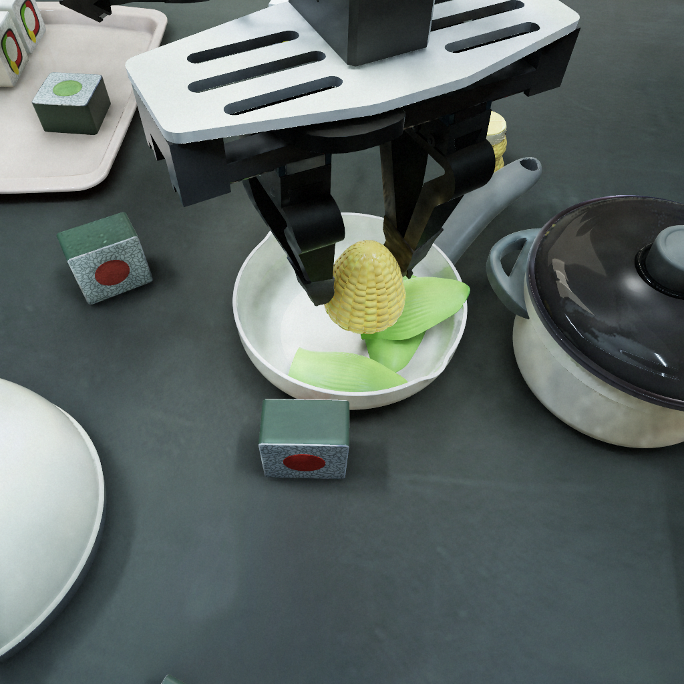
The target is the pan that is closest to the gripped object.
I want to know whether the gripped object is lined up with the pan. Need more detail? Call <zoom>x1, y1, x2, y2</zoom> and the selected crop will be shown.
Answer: <zoom>140, 110, 550, 520</zoom>
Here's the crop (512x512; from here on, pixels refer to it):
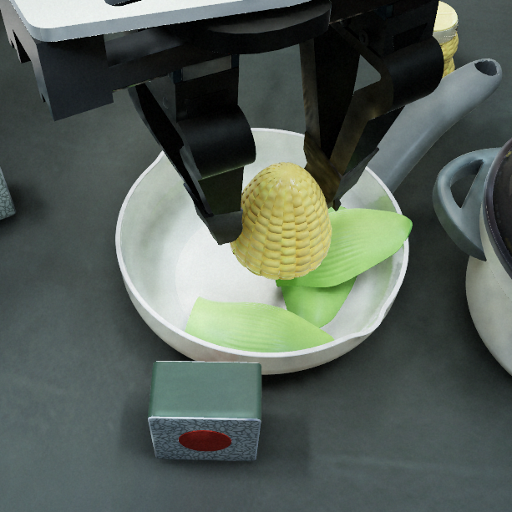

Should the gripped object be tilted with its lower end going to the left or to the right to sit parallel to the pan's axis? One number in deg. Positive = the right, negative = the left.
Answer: 0

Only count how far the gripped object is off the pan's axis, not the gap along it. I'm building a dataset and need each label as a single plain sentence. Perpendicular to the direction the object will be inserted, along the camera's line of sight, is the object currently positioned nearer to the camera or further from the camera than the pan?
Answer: It is positioned nearer to the camera.

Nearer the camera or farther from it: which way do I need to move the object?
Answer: Farther from it.

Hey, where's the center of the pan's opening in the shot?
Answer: (261, 231)

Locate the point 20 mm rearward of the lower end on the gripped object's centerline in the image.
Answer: (282, 206)

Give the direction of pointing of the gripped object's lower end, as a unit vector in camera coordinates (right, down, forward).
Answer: [-0.03, 0.57, 0.82]

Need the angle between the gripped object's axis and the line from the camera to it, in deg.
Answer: 38

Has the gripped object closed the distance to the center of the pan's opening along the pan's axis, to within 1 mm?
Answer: no

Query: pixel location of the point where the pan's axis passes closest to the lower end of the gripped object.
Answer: (262, 221)

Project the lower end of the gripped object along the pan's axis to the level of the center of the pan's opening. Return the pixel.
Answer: (278, 251)

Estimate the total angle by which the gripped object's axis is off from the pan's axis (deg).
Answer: 0
